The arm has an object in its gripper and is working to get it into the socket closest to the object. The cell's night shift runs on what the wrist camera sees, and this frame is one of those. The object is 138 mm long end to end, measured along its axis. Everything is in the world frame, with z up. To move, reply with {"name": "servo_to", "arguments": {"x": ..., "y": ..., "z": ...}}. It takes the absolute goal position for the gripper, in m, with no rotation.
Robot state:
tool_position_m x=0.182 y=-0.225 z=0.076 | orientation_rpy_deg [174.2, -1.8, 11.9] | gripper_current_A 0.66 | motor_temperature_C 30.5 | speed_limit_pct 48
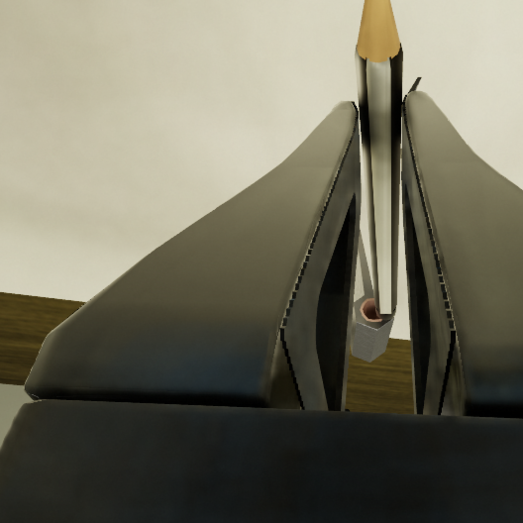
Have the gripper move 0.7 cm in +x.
{"name": "servo_to", "arguments": {"x": 0.189, "y": -0.225, "z": 0.076}}
